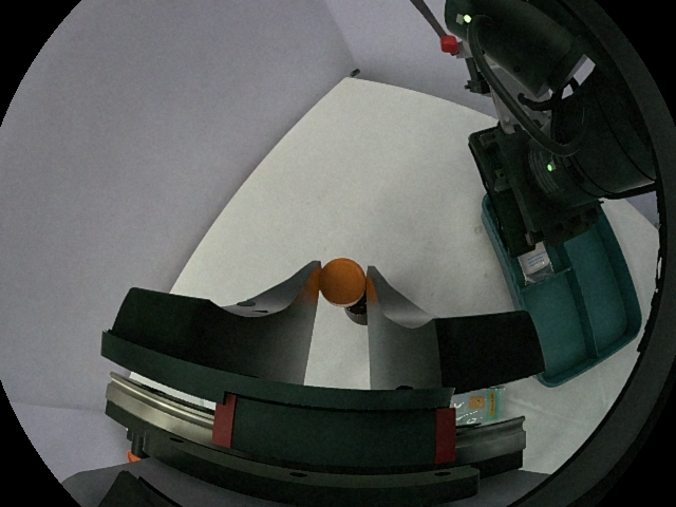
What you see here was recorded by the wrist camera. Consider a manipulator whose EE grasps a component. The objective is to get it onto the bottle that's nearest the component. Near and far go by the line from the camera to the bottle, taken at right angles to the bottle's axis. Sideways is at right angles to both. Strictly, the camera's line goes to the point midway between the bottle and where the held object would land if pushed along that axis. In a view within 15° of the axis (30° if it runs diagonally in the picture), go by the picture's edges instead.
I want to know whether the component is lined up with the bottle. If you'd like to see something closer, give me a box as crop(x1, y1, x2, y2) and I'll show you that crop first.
crop(280, 220, 390, 330)
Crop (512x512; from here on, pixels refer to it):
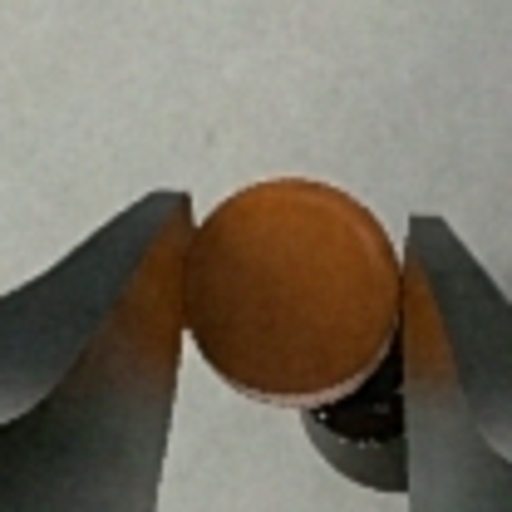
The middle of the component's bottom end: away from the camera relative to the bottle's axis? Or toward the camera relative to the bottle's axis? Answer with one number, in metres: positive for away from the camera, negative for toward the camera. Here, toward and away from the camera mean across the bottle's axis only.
-0.0020
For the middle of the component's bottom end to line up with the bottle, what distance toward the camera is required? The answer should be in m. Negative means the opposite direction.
-0.0020
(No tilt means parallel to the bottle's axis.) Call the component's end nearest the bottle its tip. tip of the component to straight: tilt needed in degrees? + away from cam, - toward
-19°
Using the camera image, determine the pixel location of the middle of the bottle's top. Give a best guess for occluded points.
[343, 345]
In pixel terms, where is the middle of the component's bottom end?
[293, 303]
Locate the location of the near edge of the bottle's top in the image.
[406, 377]
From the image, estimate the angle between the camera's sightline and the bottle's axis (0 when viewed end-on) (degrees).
22°
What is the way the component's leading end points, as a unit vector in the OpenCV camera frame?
[0.05, 0.27, 0.96]
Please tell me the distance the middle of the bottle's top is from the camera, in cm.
18.9 cm
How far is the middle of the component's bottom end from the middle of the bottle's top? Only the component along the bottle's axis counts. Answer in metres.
0.0290 m
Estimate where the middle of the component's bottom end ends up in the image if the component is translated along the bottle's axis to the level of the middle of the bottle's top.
[360, 339]
